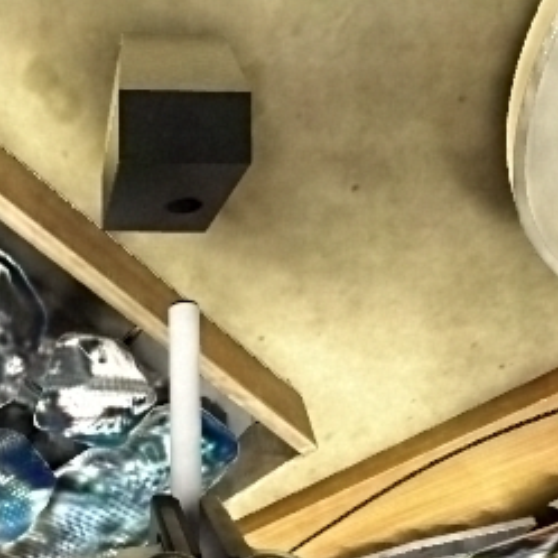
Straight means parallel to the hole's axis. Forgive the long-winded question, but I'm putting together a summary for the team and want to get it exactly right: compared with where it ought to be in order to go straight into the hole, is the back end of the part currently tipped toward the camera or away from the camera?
Toward
